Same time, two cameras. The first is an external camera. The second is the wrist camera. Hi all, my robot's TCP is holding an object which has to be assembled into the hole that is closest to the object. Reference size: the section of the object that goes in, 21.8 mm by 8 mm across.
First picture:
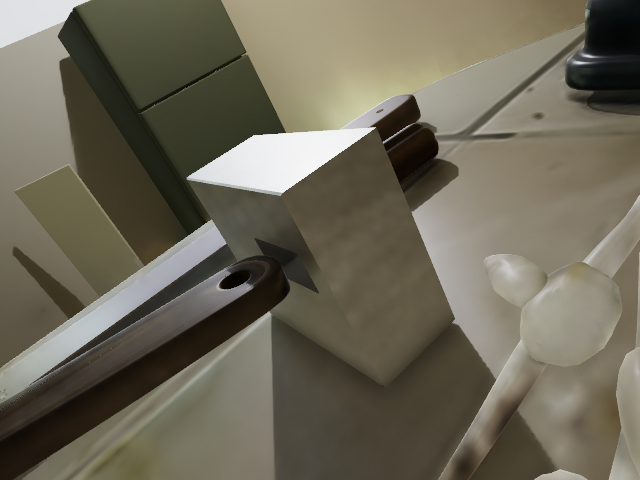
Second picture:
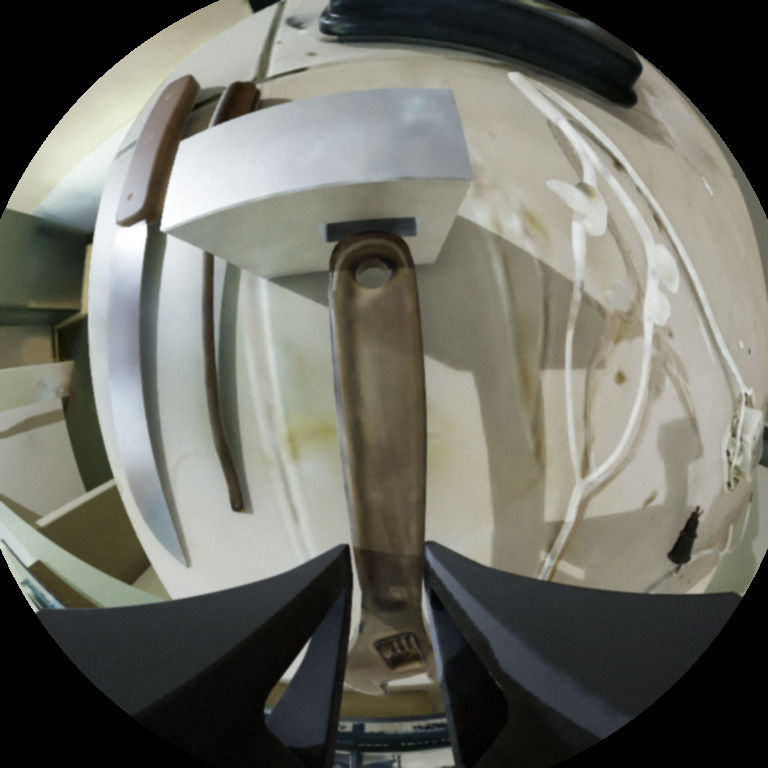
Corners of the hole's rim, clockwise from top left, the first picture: [253, 237], [297, 253], [320, 294], [274, 272]
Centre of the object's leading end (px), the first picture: [278, 268]
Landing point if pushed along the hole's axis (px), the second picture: [370, 229]
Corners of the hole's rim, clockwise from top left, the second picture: [314, 225], [420, 217], [417, 236], [326, 242]
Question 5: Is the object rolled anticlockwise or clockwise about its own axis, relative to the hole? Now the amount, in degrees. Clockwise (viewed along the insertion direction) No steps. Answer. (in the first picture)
Clockwise, 1°
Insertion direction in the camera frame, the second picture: [-0.05, -0.99, -0.13]
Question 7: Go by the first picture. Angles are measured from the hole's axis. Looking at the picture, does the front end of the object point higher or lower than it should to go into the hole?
lower
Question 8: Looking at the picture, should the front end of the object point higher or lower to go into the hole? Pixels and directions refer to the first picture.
higher
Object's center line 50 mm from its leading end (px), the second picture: [379, 422]
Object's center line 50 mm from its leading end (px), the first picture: [108, 374]
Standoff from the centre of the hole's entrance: 2.2 mm
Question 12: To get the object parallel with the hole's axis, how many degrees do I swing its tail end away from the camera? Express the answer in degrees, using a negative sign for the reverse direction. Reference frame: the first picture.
3
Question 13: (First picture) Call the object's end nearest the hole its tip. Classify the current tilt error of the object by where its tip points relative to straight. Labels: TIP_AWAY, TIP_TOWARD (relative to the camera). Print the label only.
TIP_AWAY
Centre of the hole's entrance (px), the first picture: [284, 263]
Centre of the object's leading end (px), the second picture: [370, 236]
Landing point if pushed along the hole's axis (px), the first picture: [284, 263]
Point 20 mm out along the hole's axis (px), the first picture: [227, 307]
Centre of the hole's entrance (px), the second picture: [369, 229]
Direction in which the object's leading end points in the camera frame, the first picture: [0.78, -0.48, 0.41]
